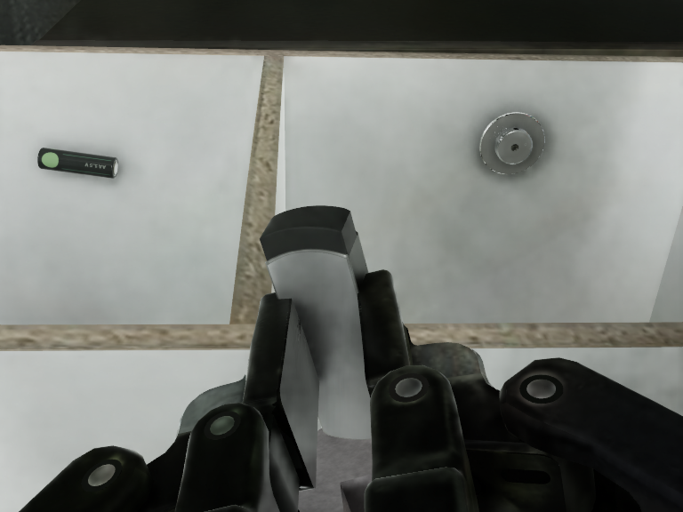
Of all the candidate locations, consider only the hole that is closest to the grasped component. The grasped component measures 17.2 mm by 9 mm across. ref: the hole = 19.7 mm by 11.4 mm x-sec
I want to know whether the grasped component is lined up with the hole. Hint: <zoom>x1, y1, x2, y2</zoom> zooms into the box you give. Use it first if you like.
<zoom>250, 102, 660, 512</zoom>
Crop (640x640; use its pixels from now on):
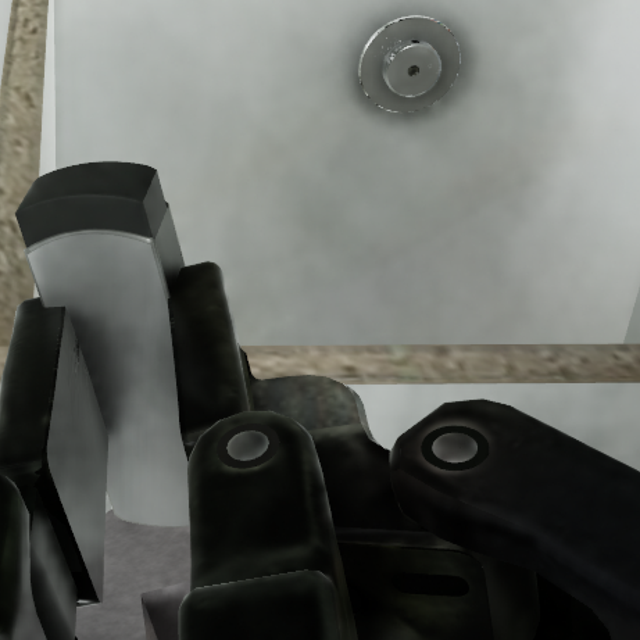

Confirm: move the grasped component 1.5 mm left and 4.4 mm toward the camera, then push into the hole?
Not yet. That move goes the wrong way. Roll the grasped component 19° counterclockwise, as seen from its back end. Move the grasped component 1.5 mm left and 4.4 mm away from the camera. Then guide it straight in.

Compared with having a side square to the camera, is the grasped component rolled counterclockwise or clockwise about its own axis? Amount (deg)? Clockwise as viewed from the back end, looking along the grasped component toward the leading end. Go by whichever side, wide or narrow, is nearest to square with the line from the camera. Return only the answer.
Clockwise, 24°

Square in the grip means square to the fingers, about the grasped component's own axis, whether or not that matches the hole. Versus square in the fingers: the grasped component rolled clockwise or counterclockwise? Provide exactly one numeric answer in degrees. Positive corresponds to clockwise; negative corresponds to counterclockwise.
14

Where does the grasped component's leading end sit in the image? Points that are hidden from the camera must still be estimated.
(180, 505)

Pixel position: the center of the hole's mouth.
(203, 605)

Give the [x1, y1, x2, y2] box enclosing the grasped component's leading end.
[124, 483, 236, 528]

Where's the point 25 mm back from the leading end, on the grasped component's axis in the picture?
(140, 371)

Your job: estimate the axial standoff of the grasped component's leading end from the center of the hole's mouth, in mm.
25.7 mm

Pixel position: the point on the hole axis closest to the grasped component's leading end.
(164, 489)

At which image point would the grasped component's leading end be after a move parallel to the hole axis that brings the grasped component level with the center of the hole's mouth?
(219, 622)

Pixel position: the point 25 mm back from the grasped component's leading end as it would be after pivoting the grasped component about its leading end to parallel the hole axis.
(137, 373)
